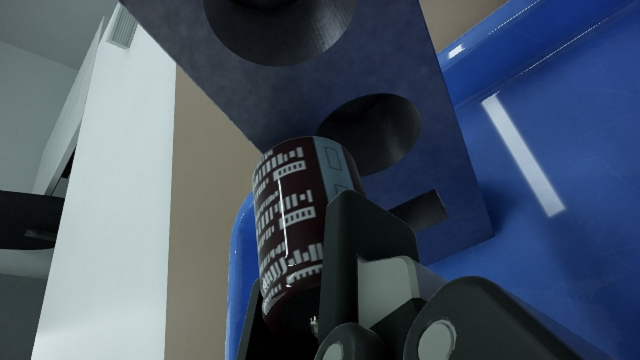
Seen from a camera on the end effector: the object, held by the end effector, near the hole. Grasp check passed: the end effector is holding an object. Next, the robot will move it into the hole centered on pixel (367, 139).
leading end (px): [304, 174]
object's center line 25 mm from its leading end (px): [317, 243]
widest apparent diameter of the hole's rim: 114 px
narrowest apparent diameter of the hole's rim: 76 px
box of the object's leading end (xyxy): [252, 134, 354, 209]
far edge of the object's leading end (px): [318, 206]
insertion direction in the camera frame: [-0.22, -0.73, 0.64]
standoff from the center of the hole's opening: 9.7 mm
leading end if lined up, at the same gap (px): [377, 161]
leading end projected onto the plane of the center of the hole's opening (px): [297, 151]
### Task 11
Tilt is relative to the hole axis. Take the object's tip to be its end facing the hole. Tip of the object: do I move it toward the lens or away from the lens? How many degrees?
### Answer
Toward the lens, 5°
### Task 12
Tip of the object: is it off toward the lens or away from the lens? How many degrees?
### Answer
Away from the lens, 5°
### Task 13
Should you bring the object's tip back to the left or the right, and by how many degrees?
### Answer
The left, 2°
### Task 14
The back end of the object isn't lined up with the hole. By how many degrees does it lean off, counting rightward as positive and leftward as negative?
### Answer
-2°
